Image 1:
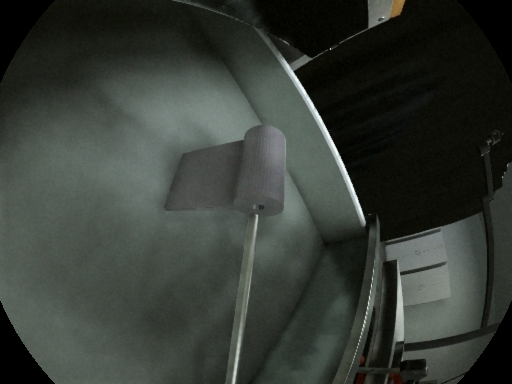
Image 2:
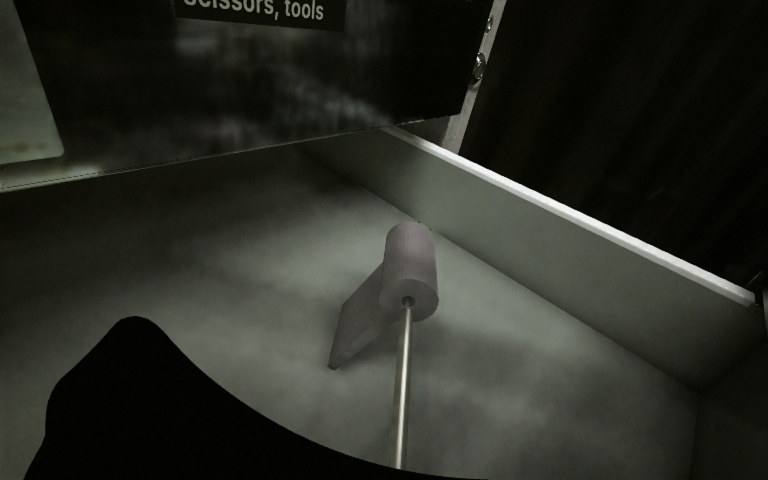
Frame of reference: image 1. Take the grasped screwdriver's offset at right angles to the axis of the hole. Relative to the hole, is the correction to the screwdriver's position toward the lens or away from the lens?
Toward the lens
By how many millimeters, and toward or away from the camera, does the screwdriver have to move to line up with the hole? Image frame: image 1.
1.6 mm toward the camera.
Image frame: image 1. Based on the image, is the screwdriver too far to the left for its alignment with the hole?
Yes
